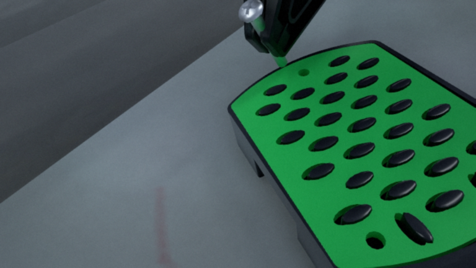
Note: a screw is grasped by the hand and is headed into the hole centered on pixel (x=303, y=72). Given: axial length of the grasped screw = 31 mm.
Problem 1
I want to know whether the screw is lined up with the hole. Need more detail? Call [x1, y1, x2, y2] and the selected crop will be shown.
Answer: [250, 0, 370, 120]
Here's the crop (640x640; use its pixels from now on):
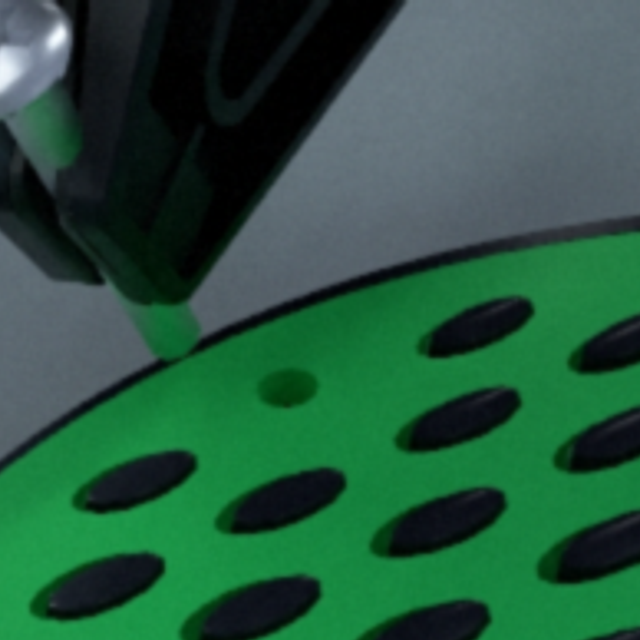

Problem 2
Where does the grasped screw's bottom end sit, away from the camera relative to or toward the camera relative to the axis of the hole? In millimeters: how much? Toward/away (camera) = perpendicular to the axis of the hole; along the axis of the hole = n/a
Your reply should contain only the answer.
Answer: away, 2 mm

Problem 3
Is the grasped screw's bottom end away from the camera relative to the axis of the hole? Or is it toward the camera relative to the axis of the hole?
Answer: away
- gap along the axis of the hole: 4 mm
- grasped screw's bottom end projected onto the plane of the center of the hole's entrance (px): (179, 384)
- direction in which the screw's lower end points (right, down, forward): [0.43, 0.33, 0.84]

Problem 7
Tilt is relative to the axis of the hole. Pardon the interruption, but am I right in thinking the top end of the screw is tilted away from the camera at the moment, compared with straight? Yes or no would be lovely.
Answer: No

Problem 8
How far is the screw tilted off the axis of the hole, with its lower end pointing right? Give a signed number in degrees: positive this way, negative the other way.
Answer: 14

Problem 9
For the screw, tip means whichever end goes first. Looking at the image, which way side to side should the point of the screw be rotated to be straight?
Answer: Left
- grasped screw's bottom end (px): (174, 335)
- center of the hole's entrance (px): (287, 388)
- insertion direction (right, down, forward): [0.19, 0.67, 0.72]
